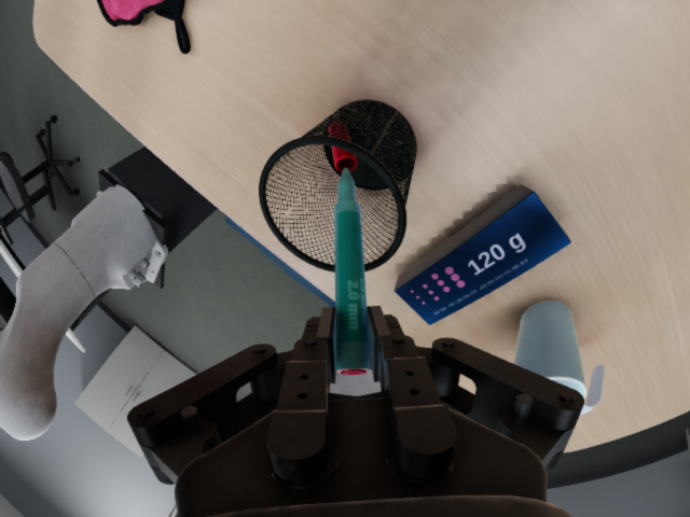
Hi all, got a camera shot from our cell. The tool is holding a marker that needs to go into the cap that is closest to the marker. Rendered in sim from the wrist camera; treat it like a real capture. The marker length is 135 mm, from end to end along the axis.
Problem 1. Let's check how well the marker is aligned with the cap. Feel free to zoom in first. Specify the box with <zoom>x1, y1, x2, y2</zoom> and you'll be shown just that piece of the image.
<zoom>280, 100, 390, 210</zoom>
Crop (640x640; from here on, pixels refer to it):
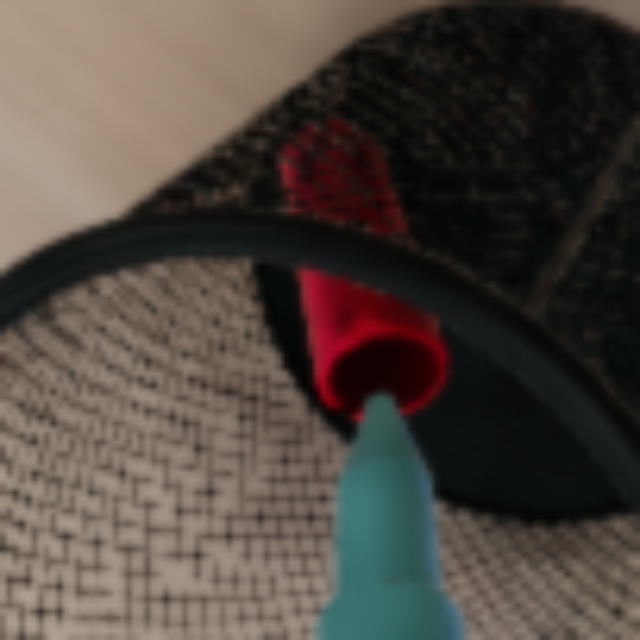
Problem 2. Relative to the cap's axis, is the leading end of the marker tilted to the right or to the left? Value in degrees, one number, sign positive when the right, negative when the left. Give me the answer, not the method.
+8
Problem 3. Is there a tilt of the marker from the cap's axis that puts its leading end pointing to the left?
No
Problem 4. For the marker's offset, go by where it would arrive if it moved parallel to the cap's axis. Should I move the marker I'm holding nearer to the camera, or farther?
I should move it farther.
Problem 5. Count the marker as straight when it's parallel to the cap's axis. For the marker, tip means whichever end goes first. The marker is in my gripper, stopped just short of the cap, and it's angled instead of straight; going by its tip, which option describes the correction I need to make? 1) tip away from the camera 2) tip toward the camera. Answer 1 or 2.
2
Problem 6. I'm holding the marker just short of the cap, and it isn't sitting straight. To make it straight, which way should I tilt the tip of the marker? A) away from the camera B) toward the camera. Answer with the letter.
B
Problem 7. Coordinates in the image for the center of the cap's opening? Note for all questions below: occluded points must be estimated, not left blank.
[384, 375]
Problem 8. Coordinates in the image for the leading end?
[380, 400]
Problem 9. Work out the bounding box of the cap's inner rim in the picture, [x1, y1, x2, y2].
[328, 336, 439, 413]
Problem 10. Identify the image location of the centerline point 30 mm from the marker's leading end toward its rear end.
[388, 590]
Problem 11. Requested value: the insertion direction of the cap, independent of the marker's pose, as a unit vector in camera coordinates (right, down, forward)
[-0.17, -0.88, 0.44]
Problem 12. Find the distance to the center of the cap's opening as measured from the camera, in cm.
22.7 cm
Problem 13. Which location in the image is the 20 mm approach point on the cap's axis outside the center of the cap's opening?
[413, 497]
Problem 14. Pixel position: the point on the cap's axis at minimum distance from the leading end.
[395, 421]
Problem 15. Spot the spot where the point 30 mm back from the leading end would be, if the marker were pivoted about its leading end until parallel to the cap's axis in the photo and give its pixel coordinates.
[428, 598]
